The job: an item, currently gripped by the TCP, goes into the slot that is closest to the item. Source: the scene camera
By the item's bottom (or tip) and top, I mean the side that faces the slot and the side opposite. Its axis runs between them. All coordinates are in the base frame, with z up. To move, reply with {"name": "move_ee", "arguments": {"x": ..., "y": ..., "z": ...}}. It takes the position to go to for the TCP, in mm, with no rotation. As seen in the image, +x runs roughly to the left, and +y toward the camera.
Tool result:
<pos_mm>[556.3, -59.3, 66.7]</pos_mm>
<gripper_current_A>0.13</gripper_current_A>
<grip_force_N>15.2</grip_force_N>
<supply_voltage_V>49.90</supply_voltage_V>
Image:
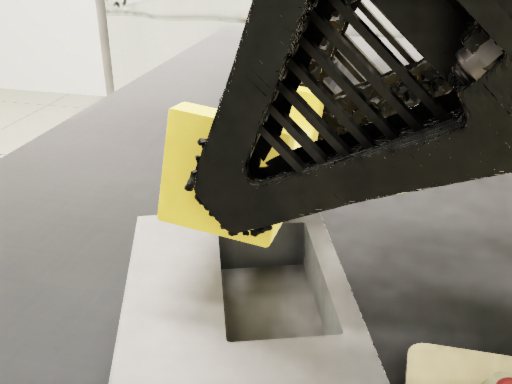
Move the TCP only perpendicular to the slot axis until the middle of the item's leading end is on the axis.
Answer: {"name": "move_ee", "arguments": {"x": 549.0, "y": -54.1, "z": 66.7}}
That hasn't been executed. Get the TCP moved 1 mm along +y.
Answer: {"name": "move_ee", "arguments": {"x": 556.3, "y": -58.3, "z": 66.7}}
